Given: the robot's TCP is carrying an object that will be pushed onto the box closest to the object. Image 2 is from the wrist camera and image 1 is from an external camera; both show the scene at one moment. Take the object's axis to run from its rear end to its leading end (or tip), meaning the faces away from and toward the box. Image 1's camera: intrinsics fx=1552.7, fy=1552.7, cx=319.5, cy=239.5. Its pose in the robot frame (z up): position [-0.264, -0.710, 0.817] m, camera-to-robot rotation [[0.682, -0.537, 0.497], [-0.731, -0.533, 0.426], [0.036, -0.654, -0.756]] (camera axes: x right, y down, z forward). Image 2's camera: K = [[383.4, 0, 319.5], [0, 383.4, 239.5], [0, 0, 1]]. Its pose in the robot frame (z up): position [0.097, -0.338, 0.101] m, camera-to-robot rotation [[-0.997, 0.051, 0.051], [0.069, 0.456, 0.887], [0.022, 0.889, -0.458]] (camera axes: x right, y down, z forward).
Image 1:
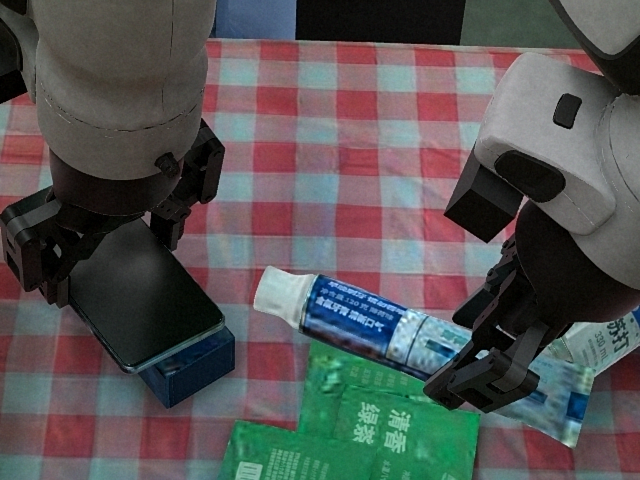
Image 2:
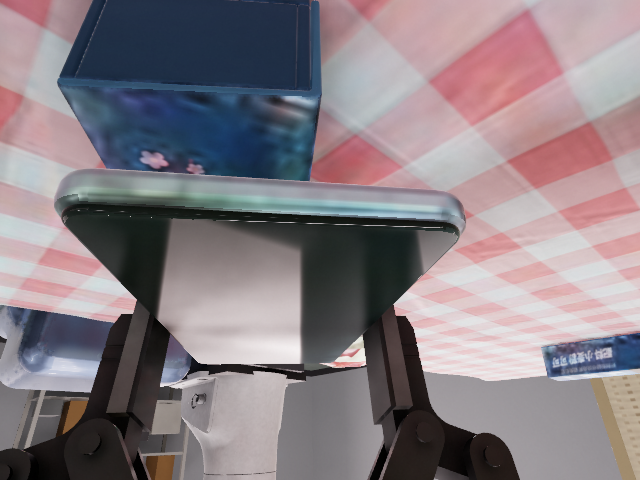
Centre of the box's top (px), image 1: [134, 275]
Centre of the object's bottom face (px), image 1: [111, 269]
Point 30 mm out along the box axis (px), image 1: [131, 245]
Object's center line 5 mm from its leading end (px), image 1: [111, 264]
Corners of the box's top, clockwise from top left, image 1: [34, 218], [105, 183], [239, 335], [165, 377]
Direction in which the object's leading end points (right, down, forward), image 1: [-0.02, 0.66, 0.75]
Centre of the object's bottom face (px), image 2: [269, 306]
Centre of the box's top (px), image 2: [226, 256]
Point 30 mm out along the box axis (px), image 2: [218, 334]
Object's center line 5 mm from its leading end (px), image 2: [269, 320]
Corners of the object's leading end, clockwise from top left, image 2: [47, 159], [480, 184], [334, 348], [198, 348]
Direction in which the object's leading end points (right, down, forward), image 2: [-0.02, -0.90, 0.44]
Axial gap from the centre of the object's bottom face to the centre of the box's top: 20.6 mm
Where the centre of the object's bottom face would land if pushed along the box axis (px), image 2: [271, 254]
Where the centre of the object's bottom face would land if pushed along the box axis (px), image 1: [113, 290]
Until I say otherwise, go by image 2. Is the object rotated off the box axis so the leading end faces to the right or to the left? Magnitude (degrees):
0°
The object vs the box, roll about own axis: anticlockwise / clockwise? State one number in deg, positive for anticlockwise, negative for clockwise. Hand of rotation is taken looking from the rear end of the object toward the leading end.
-1
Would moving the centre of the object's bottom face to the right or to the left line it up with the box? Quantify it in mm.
16.9 mm left
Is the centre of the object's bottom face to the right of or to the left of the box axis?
Right
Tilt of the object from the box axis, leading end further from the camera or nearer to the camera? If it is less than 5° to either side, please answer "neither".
neither
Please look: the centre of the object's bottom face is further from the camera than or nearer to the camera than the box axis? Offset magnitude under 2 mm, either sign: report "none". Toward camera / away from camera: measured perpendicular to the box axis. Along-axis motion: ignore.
Nearer
